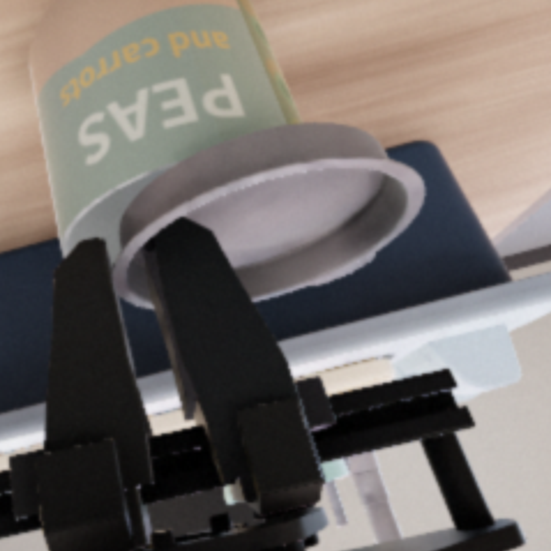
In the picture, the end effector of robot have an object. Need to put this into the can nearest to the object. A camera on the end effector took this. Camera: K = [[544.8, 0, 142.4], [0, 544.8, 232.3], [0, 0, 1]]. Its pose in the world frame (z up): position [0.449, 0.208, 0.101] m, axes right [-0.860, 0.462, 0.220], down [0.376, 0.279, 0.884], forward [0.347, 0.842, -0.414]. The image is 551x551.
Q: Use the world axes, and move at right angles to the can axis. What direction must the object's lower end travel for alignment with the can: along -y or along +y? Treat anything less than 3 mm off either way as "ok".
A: ok

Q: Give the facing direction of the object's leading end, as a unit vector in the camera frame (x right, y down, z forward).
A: [-0.21, -0.87, 0.45]

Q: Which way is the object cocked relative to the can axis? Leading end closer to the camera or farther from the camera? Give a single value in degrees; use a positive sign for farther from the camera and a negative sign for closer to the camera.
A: 2

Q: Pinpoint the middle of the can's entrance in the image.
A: (194, 227)

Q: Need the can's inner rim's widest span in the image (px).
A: 265

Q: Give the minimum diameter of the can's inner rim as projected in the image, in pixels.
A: 108

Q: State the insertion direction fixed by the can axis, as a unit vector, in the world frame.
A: [0.00, 0.00, -1.00]

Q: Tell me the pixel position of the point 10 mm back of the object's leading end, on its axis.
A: (263, 250)

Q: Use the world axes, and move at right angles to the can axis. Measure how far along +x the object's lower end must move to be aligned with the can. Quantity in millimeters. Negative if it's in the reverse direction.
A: 13.9

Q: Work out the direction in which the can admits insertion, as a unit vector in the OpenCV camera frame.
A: [-0.22, -0.88, 0.41]

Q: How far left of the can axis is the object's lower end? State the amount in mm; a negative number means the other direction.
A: -13.1

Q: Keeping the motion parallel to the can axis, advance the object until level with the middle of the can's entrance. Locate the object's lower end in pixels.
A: (246, 201)

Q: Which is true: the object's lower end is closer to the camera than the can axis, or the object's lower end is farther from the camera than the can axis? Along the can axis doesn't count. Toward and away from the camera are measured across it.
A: closer

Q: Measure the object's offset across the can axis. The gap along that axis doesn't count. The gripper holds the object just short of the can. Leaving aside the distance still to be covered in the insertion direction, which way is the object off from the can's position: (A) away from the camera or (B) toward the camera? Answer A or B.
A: B

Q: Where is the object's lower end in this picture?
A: (249, 210)

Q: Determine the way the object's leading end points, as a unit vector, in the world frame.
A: [0.01, 0.04, -1.00]
